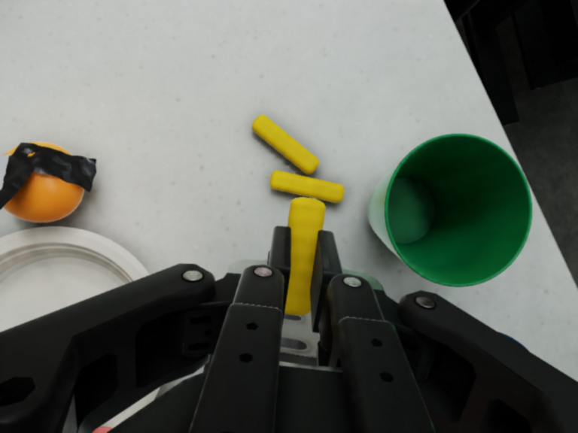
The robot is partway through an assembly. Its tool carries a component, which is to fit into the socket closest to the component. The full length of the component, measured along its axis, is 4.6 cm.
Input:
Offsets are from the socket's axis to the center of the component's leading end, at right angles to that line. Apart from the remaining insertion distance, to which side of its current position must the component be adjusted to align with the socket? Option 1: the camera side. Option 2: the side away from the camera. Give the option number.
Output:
2
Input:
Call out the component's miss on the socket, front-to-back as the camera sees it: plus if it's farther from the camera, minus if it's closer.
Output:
-3.8 mm
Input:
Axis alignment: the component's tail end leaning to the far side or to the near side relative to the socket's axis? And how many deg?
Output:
4 degrees to the near side
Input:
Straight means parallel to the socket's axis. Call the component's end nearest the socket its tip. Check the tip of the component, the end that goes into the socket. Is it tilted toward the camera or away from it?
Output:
Away from it
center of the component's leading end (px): (293, 313)
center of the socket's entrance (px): (287, 343)
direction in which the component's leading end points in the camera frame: [-0.13, 0.99, 0.07]
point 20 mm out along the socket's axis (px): (296, 294)
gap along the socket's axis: 13.0 mm
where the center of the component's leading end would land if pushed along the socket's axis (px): (287, 346)
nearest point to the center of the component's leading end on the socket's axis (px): (293, 311)
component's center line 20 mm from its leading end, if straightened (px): (301, 263)
